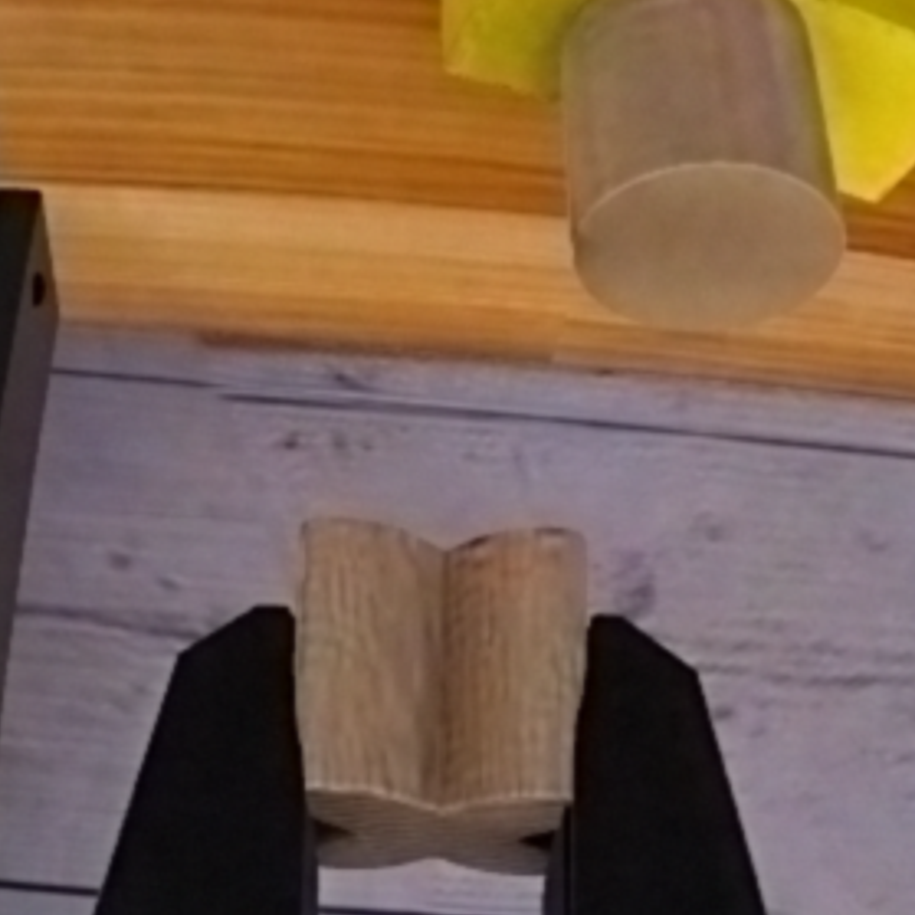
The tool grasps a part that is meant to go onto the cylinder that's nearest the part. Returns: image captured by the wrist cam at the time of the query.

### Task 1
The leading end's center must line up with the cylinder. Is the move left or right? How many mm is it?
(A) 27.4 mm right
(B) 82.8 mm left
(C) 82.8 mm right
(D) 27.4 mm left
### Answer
A

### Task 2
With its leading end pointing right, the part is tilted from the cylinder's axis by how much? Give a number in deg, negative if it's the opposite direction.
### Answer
0

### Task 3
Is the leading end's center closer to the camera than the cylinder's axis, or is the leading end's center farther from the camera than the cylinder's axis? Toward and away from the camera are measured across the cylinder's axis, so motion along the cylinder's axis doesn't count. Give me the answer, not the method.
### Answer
farther
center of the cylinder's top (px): (708, 255)
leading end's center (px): (440, 583)
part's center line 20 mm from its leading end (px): (435, 787)
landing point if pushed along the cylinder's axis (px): (445, 276)
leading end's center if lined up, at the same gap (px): (736, 565)
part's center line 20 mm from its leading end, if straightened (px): (437, 786)
